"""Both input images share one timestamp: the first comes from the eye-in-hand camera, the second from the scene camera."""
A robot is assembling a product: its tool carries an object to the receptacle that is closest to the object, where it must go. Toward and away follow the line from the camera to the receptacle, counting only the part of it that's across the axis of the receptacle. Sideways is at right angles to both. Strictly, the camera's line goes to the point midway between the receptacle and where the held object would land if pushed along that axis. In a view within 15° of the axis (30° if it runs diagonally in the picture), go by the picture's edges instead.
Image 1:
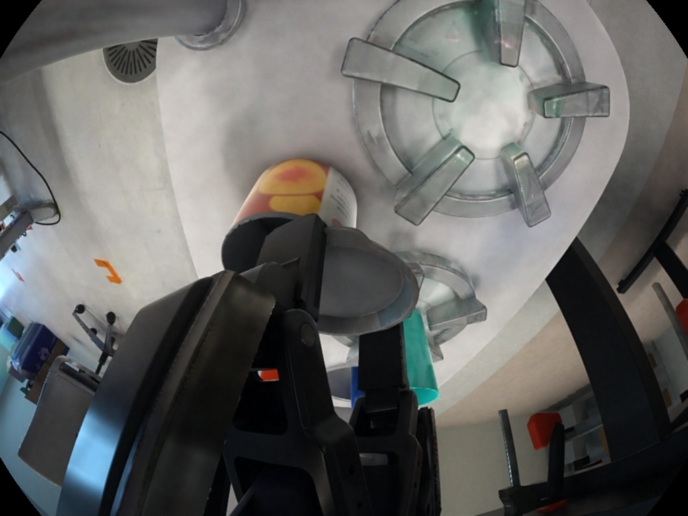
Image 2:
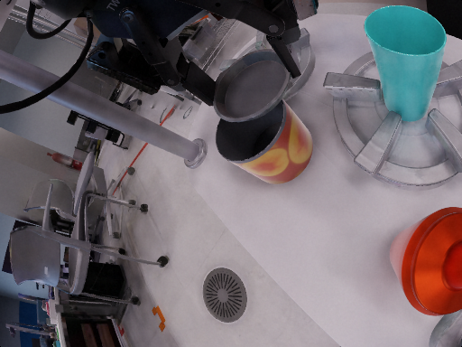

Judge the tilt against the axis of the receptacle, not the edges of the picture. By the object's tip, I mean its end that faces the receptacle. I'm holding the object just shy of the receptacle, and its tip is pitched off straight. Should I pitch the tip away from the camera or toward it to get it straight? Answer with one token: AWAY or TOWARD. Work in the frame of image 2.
TOWARD
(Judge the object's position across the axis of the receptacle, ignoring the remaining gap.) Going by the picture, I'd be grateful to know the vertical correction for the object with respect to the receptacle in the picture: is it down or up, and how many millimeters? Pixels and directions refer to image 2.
Down, 22.7 mm
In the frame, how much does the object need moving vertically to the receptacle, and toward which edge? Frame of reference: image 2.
22.7 mm, toward the bottom edge
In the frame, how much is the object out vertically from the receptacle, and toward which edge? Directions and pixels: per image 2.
22.7 mm, toward the top edge
